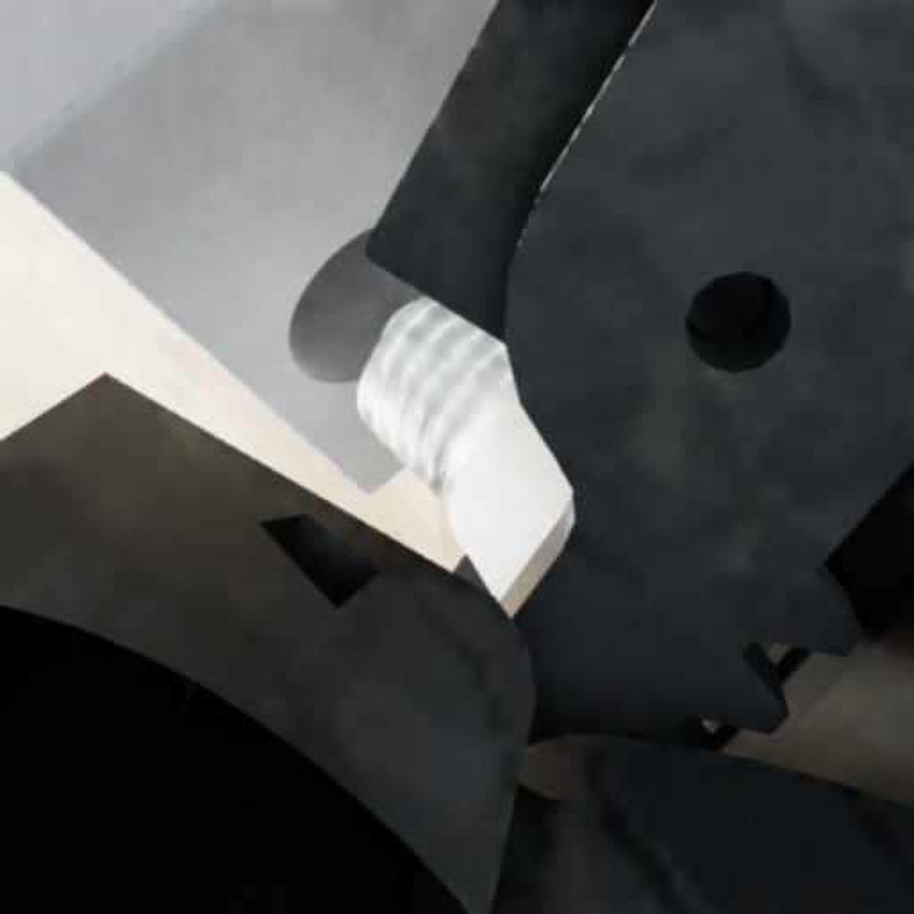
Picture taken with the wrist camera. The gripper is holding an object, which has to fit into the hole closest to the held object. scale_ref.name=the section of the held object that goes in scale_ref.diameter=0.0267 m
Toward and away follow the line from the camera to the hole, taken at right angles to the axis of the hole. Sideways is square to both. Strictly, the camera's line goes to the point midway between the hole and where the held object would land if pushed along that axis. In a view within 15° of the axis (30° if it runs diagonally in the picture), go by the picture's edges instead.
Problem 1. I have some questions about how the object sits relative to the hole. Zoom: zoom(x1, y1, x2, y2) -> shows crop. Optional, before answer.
zoom(150, 110, 580, 540)
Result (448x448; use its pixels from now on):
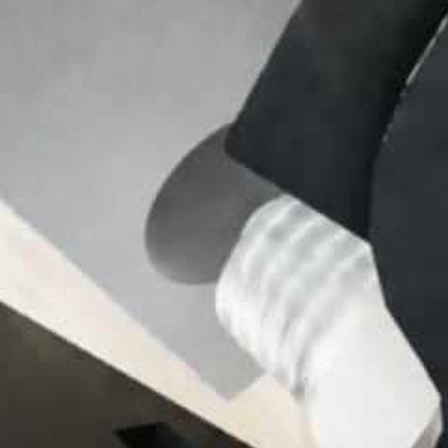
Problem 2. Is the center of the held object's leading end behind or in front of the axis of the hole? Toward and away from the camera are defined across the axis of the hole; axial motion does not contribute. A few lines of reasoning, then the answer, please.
Leading end at (260, 222), hole at (242, 201)
Gap along the axis ≈ 1.0 mm
Pushed straight in, it lands at (256, 217)
Its miss has a component of 20.9 px away from the viewer
Scale that way ≈ 4.49 px/mm
Offset = 20.9 / 4.49 = 4.7 mm
So: Behind
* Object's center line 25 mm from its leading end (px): (390, 340)
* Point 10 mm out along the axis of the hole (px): (286, 252)
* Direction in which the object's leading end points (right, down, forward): [-0.65, -0.63, 0.43]
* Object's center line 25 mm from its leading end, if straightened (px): (372, 354)
